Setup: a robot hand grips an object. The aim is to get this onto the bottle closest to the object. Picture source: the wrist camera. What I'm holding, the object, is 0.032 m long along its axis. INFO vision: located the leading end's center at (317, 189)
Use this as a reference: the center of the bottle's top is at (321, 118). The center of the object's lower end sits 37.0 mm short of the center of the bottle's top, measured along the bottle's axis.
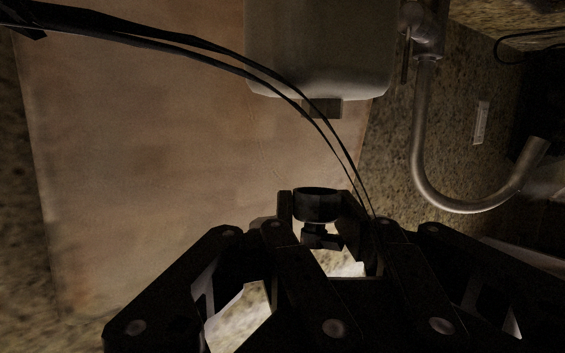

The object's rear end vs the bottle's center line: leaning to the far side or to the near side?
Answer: Near side
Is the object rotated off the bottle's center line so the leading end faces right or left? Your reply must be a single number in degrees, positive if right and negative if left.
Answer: 0.9
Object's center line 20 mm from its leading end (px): (314, 226)
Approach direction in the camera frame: [0.03, -0.97, -0.22]
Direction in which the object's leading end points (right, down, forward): [0.05, -0.98, -0.17]
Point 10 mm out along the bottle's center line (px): (320, 138)
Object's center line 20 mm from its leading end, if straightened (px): (315, 225)
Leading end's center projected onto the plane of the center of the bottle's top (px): (321, 117)
